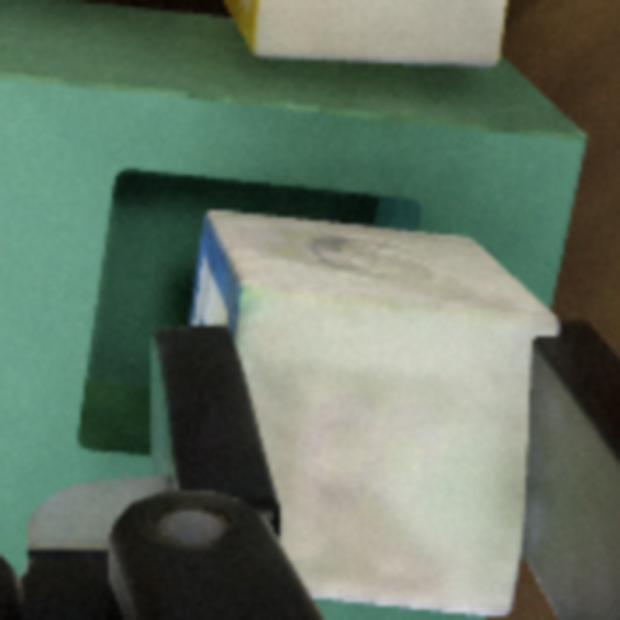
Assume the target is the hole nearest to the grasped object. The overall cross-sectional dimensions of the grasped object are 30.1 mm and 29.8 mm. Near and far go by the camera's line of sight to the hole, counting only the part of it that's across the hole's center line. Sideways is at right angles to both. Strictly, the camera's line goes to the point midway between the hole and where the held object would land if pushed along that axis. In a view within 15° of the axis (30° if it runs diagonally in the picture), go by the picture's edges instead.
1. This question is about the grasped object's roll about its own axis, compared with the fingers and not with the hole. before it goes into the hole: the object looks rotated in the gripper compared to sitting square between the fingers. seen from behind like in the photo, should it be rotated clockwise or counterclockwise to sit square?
counterclockwise

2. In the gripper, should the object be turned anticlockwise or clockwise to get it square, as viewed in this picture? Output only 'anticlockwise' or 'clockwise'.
anticlockwise

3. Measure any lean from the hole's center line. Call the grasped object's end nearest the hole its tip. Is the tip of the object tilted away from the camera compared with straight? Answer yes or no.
yes

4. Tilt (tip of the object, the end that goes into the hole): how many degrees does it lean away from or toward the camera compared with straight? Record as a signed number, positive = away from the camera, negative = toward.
7°

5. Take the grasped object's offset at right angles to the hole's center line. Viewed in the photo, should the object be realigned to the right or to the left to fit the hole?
Left

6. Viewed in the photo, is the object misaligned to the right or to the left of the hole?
Right

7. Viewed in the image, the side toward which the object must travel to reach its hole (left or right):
Left
